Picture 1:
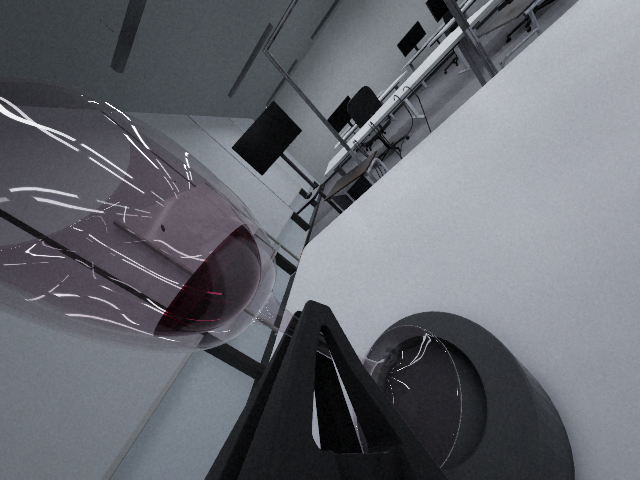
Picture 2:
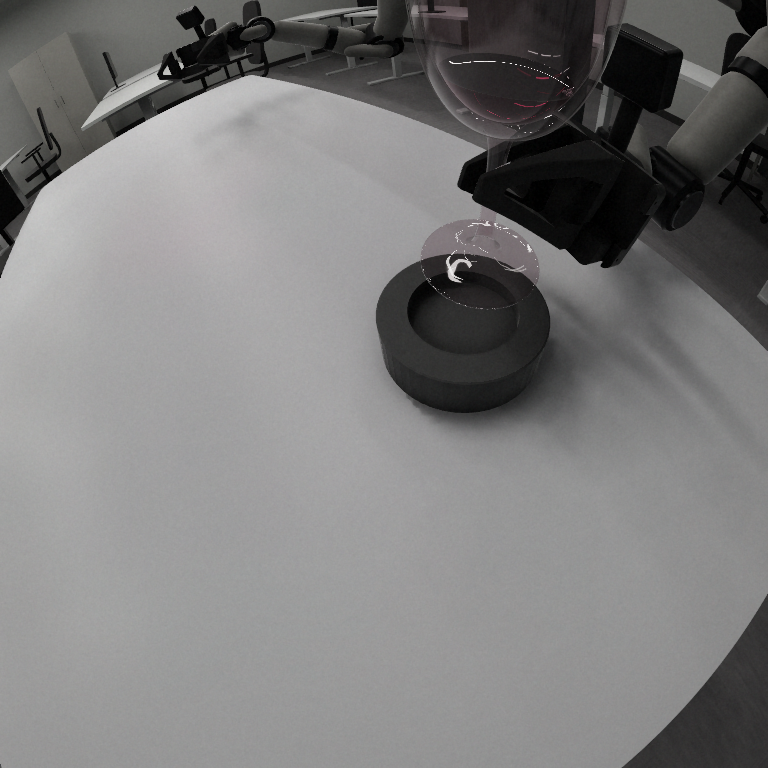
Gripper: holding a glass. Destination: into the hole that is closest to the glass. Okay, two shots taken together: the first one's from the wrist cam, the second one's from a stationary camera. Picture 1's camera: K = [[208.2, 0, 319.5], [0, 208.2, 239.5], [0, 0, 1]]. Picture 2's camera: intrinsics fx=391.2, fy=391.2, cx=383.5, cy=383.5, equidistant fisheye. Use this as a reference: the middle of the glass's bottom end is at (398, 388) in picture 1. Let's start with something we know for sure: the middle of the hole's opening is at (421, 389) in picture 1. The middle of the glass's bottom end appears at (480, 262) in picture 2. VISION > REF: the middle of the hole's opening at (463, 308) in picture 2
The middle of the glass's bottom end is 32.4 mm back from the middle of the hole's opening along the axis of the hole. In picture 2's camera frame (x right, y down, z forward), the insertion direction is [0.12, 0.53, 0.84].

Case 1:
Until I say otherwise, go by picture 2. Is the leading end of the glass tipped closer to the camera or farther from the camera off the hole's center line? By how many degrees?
6 deg farther
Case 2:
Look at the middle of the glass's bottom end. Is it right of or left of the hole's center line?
Right
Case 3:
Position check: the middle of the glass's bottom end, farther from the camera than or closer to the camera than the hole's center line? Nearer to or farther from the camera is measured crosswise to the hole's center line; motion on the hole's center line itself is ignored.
Farther
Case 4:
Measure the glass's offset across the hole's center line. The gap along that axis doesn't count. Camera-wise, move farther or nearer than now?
Nearer
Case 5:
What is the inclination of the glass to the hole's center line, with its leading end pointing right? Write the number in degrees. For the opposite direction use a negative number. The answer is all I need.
-4
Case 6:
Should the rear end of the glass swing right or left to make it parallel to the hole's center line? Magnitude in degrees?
4 deg left
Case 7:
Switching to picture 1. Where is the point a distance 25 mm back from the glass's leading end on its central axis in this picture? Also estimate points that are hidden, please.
(365, 369)
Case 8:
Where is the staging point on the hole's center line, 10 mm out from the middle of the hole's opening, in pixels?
(412, 382)
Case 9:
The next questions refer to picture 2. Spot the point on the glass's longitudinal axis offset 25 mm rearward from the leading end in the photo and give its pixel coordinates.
(485, 233)
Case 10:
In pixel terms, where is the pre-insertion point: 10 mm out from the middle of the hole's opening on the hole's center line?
(464, 298)
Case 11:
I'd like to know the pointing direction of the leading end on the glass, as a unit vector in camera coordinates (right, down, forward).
[0.07, 0.42, 0.90]
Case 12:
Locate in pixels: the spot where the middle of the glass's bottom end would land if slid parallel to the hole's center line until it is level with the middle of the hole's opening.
(476, 299)
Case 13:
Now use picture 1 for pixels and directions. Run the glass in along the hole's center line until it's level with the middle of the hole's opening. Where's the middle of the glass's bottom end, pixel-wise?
(430, 412)
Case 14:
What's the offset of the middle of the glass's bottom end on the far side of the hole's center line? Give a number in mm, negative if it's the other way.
-10.5
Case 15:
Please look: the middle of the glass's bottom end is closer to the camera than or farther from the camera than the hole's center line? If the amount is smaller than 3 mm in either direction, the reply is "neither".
Closer
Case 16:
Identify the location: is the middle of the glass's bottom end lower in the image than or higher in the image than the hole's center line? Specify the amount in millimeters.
7.7 mm lower
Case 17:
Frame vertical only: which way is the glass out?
Toward the bottom
